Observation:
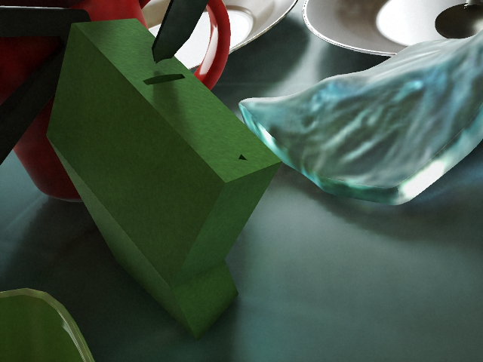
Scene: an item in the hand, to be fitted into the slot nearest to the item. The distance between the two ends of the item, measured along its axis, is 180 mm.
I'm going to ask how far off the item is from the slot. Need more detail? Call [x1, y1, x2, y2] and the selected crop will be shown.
[90, 0, 240, 150]
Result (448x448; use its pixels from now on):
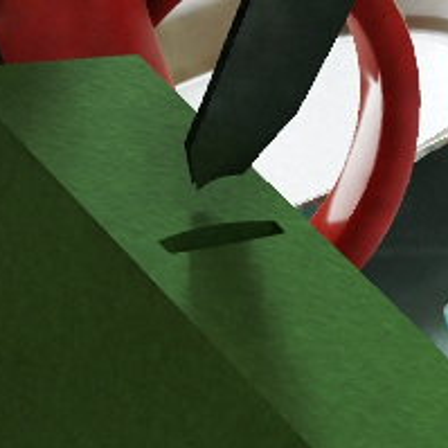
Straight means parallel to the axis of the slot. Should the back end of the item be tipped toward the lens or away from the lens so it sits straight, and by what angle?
Away from the lens, 19°
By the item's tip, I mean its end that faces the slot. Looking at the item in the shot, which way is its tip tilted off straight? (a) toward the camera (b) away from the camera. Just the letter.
b
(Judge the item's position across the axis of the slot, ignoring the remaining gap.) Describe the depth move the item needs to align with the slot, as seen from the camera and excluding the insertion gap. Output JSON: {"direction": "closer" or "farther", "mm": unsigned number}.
{"direction": "closer", "mm": 7.3}
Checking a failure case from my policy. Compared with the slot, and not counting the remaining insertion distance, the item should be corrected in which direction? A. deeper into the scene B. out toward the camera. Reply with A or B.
B
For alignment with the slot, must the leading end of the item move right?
Yes
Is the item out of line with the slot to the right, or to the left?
left
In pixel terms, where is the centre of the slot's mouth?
[221, 234]
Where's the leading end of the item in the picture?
[215, 177]
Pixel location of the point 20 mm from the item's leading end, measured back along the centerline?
[276, 52]
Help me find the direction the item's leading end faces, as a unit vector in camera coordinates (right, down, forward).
[-0.41, 0.43, 0.81]
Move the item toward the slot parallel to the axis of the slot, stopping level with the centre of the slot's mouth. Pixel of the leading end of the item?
[210, 191]
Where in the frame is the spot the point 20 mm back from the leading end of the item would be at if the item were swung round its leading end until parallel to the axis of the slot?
[275, 9]
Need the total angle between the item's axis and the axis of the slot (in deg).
19 degrees
